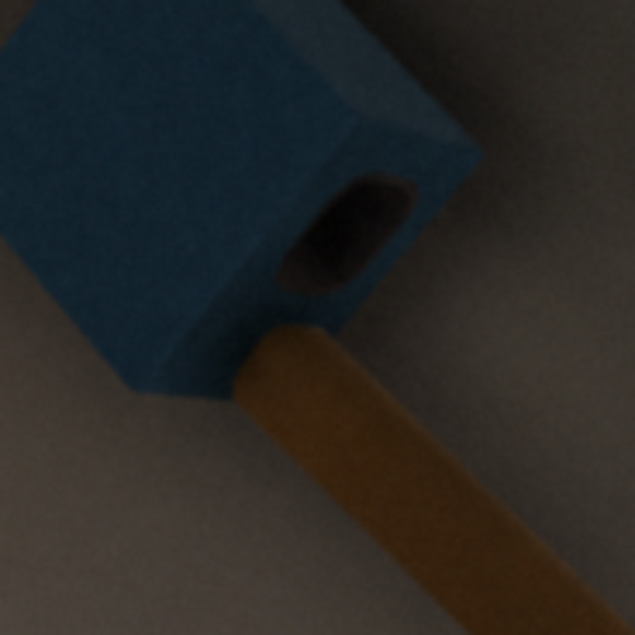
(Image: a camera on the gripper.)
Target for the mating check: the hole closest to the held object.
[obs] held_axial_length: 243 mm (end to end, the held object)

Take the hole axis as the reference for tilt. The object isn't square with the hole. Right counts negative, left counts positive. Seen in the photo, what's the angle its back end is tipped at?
-4°
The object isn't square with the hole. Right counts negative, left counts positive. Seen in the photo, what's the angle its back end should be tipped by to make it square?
4°
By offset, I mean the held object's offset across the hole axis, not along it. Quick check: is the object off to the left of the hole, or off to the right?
It's off to the left.
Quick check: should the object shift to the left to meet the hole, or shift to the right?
It should shift to the right.
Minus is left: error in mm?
-9.2 mm
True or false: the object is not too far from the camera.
False
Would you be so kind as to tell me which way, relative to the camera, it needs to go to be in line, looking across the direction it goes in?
Toward the camera
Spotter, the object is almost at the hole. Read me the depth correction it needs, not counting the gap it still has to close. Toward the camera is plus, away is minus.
+3.2 mm
